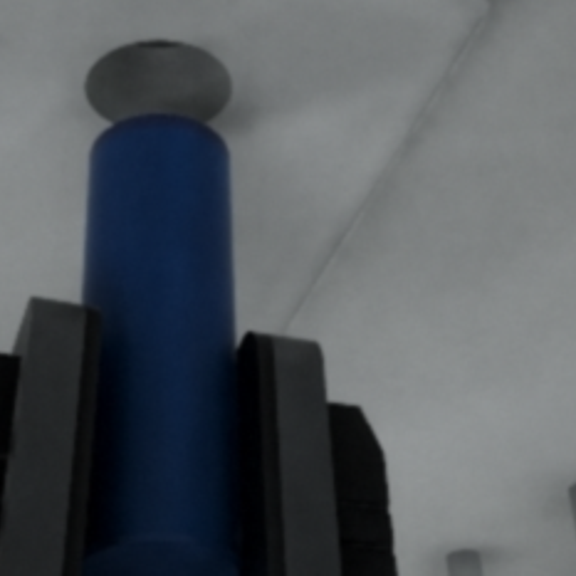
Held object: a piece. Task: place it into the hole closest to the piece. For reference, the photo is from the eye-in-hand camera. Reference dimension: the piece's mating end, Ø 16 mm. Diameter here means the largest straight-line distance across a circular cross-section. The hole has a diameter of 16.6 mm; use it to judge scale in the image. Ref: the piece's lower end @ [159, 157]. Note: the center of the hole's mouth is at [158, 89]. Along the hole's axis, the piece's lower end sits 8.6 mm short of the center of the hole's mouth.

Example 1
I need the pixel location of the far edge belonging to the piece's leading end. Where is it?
[159, 202]

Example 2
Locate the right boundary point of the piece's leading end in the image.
[230, 158]

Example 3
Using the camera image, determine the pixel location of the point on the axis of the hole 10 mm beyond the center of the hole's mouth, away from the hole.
[158, 158]

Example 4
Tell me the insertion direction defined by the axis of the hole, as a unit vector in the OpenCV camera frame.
[-0.04, -0.78, 0.63]

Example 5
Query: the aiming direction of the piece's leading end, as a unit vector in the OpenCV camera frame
[-0.04, -0.73, 0.68]

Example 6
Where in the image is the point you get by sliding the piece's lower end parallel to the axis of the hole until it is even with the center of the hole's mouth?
[159, 99]

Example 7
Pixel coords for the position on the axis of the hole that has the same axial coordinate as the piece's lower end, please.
[158, 148]

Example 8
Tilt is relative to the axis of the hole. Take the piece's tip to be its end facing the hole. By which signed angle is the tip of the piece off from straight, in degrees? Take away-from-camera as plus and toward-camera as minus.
+4°

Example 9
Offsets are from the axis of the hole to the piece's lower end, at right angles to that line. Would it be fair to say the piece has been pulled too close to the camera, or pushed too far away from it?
pushed

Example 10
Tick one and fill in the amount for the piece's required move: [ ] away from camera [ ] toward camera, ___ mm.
Toward camera, 1.8 mm

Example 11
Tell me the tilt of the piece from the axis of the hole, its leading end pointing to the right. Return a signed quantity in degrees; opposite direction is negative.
1

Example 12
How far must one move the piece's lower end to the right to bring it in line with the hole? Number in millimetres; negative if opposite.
-0.1
